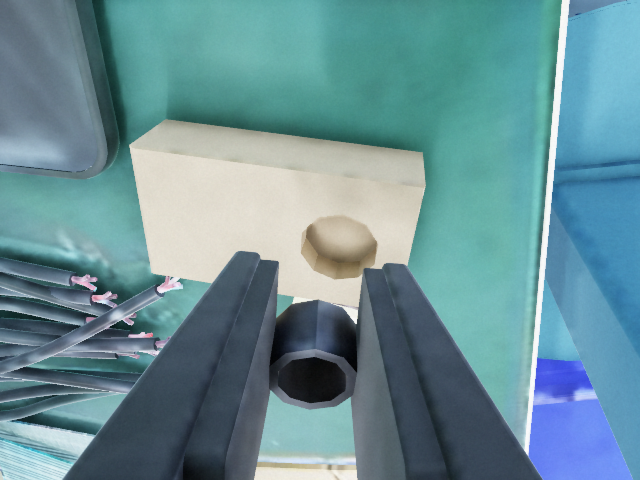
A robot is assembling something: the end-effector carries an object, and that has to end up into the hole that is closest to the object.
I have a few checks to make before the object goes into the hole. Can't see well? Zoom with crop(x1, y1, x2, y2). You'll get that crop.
crop(150, 160, 420, 430)
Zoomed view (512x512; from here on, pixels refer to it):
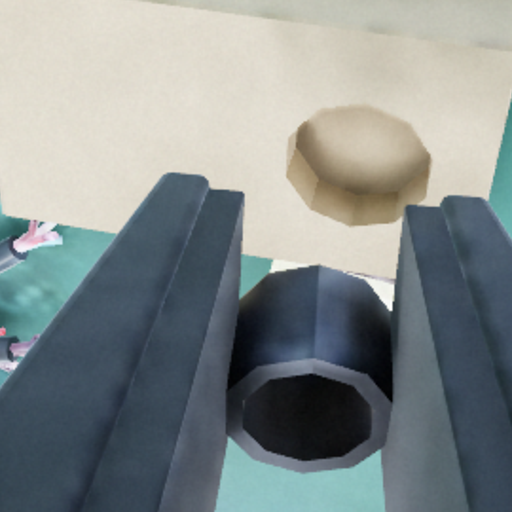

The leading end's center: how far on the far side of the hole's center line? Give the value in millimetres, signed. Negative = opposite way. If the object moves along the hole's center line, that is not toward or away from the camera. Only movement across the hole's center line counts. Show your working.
Leading end at (313,323), hole at (357,168)
Gap along the axis ≈ 23.1 mm
Pushed straight in, it lands at (346,181)
Its miss has a component of 15.1 px away from the camera
Scale that way ≈ 7.14 px/mm
Offset = 15.1 / 7.14 = 2.1 mm
Answer: 2.1

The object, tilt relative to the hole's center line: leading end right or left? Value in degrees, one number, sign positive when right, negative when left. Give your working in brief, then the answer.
Leading end at (313,323)
10 mm back along its center line: (308,411)
If it were straight, that would be at (292,409)
The difference has a component of 15.4 px right
At about 12.13 px/mm, that's 15.4 / 12.13 = 1.3 mm
Its tail end leans asin(1.3 / 10) = 7° that way, so its leading end points left
Answer: -7

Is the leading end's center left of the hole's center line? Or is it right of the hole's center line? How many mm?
0.9 mm left
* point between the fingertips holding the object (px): (315,311)
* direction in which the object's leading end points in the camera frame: [0.03, -0.56, 0.83]
